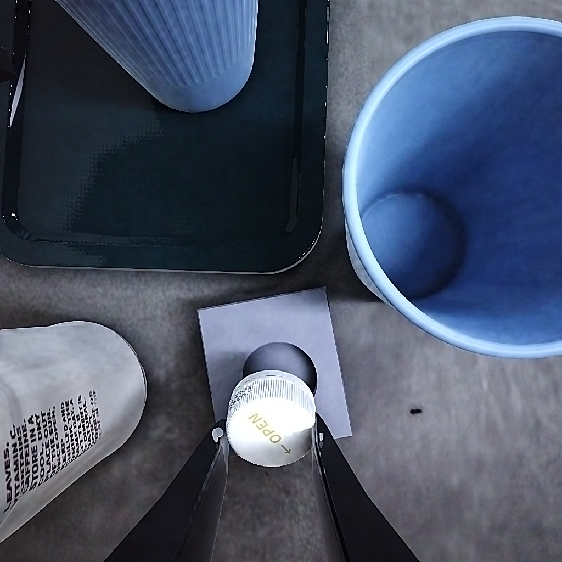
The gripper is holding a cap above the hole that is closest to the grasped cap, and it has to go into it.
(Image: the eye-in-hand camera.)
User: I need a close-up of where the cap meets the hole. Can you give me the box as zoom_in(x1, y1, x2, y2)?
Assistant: zoom_in(140, 300, 340, 500)
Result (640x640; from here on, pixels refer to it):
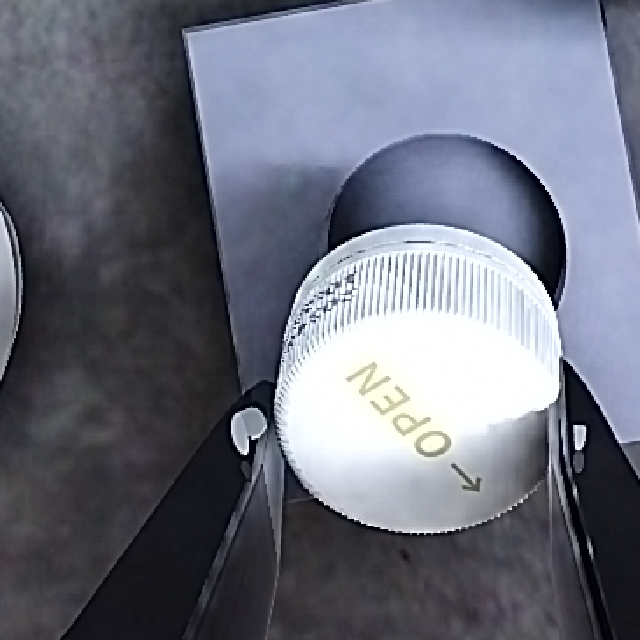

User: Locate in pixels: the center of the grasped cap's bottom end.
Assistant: (423, 333)

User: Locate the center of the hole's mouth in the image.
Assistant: (442, 258)

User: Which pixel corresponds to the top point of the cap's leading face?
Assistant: (420, 222)

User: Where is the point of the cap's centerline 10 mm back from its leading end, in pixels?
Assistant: (419, 396)

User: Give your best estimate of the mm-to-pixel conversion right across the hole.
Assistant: 7.9

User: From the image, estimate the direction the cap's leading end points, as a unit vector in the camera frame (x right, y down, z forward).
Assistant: [0.03, -0.42, 0.91]

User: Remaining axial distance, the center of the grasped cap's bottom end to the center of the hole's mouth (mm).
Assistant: Can't tell exactly from nearly end-on: probably 11 to 31 mm. A side view would settle it.

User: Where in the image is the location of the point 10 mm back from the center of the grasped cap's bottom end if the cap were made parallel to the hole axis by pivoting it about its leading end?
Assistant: (418, 354)

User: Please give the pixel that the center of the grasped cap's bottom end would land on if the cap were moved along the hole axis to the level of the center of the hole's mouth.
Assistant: (432, 295)

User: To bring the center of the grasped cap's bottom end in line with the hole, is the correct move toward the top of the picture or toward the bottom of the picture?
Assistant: up

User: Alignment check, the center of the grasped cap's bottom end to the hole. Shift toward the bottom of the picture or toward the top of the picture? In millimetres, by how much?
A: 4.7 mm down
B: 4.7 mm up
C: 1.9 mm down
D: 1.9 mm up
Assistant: B

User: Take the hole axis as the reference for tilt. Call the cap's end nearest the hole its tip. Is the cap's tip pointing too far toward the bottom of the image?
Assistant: No

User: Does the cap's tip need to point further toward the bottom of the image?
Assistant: Yes
